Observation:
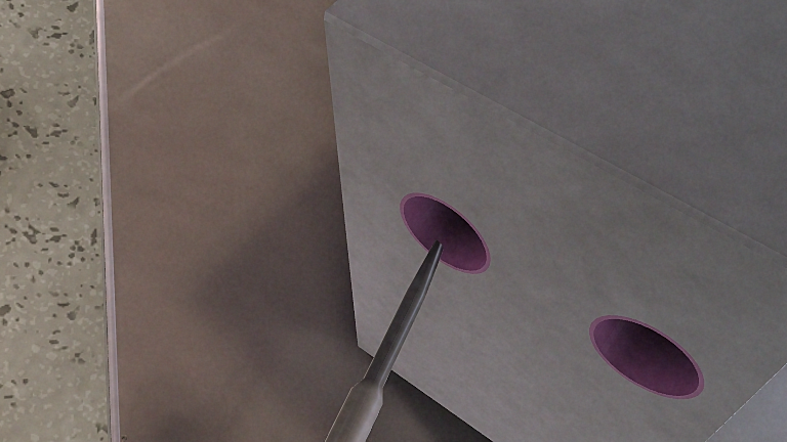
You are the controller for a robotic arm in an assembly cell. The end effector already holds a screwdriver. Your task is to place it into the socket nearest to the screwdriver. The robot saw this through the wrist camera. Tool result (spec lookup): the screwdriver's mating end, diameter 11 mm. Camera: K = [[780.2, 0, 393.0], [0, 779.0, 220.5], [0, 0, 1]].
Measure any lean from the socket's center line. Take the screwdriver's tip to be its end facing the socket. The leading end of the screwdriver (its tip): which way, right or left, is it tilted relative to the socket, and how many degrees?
Left, 13°
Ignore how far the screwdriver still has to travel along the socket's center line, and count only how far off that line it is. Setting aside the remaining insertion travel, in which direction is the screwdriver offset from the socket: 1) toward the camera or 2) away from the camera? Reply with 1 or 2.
1
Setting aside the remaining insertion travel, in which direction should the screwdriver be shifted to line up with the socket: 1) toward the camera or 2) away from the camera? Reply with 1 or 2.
2
